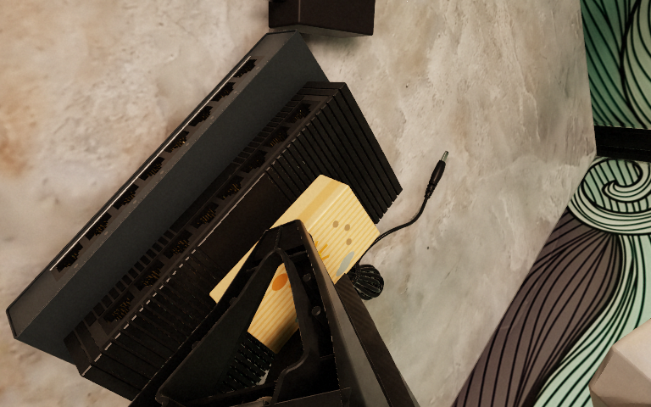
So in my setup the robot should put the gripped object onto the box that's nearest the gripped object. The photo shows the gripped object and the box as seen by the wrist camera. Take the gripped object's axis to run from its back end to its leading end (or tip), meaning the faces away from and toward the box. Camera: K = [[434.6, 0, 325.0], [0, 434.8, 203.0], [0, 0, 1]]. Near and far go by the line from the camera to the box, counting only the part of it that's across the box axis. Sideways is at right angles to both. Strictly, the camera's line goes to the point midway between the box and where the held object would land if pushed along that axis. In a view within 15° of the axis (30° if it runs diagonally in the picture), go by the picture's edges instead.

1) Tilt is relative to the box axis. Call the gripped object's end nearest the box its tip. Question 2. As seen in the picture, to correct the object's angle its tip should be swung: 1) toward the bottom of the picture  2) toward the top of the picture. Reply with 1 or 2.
1

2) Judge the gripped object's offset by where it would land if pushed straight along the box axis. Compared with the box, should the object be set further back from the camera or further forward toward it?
Further back

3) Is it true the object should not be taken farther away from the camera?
No

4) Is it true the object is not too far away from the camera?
Yes

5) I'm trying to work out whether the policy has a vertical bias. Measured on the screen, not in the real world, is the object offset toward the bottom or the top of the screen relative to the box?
Top

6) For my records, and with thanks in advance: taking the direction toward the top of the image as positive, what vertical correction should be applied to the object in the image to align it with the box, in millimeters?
-4 mm
